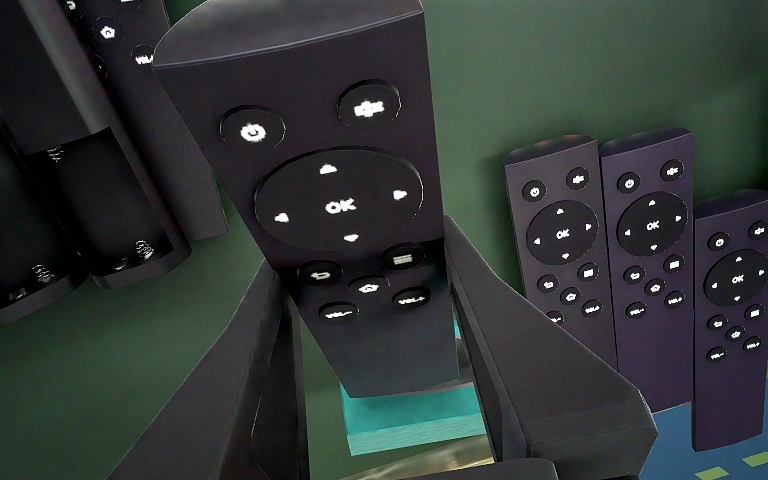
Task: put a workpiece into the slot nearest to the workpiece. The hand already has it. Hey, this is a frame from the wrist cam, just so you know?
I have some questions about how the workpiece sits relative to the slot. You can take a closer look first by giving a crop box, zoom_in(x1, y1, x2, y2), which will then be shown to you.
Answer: zoom_in(150, 40, 590, 480)
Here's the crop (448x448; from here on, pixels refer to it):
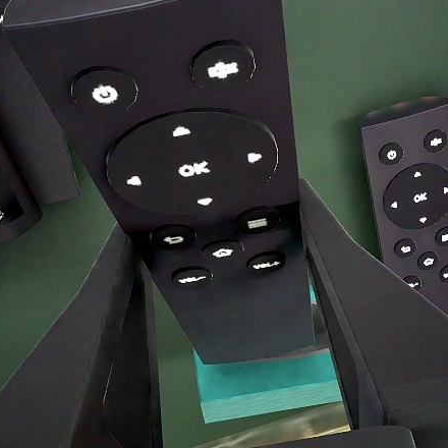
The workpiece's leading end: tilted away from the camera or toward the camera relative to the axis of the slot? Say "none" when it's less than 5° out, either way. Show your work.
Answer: Leading end at (256, 338)
50 mm back along its center line: (238, 284)
If it were straight, that would be at (260, 291)
The difference has a component of 3.3 px away from the camera
At about 3.02 px/mm, that's 3.3 / 3.02 = 1.1 mm
Its back end leans asin(1.1 / 50) = 1° that way, so its leading end points toward the camera
Final answer: none
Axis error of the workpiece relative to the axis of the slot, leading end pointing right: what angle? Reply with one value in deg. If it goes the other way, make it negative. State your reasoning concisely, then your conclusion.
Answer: Leading end at (256, 338)
50 mm back along its center line: (238, 284)
If it were straight, that would be at (260, 291)
The difference has a component of 23.1 px left
At about 3.21 px/mm, that's 23.1 / 3.21 = 7.2 mm
Its back end leans asin(7.2 / 50) = 8° that way, so its leading end points right
Final answer: 8
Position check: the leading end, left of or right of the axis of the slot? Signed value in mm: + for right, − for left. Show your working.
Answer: Leading end at (256, 338), slot at (289, 330)
Gap along the axis ≈ 12.4 mm
Pushed straight in, it lands at (255, 347)
Its miss has a component of 30.2 px left
Scale that way ≈ 2.51 px/mm
Offset = 30.2 / 2.51 = 12.0 mm
Final answer: -12.0
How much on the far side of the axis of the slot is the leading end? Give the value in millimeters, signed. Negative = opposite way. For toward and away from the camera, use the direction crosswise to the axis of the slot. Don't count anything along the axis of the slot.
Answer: -9.4
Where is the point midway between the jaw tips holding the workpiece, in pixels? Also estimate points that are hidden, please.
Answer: (216, 209)
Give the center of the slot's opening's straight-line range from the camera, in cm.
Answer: 25.8 cm
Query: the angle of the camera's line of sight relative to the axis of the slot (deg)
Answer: 18
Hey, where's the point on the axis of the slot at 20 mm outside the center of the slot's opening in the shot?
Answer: (292, 314)
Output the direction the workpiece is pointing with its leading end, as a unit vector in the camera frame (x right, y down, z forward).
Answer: [0.14, 0.52, 0.84]
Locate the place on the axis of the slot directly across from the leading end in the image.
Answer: (291, 321)
